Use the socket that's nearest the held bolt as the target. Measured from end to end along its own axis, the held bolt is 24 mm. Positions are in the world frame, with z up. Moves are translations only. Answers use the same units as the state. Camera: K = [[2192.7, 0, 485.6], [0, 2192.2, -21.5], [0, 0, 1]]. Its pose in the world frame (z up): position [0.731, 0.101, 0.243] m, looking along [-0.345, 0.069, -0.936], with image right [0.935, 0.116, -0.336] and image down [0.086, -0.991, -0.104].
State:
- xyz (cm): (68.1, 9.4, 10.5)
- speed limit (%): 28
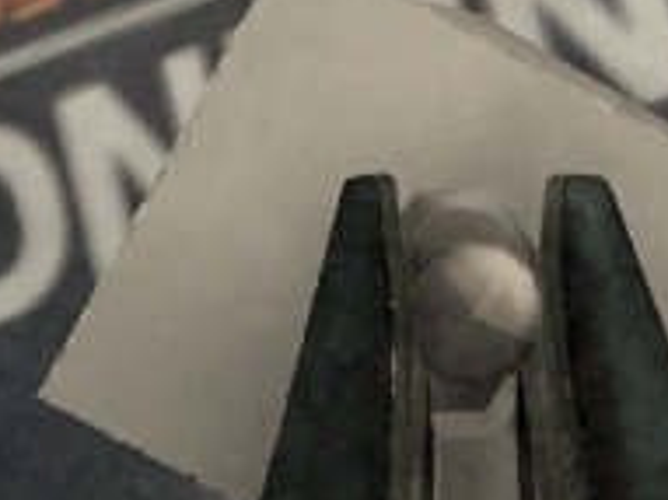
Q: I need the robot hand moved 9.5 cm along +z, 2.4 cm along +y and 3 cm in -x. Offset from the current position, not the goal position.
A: (-3.0, 2.4, 9.5)
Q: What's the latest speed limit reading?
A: 28%
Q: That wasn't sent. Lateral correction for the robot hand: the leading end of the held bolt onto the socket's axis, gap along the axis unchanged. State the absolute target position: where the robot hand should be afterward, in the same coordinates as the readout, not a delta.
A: (68.1, 8.7, 10.5)
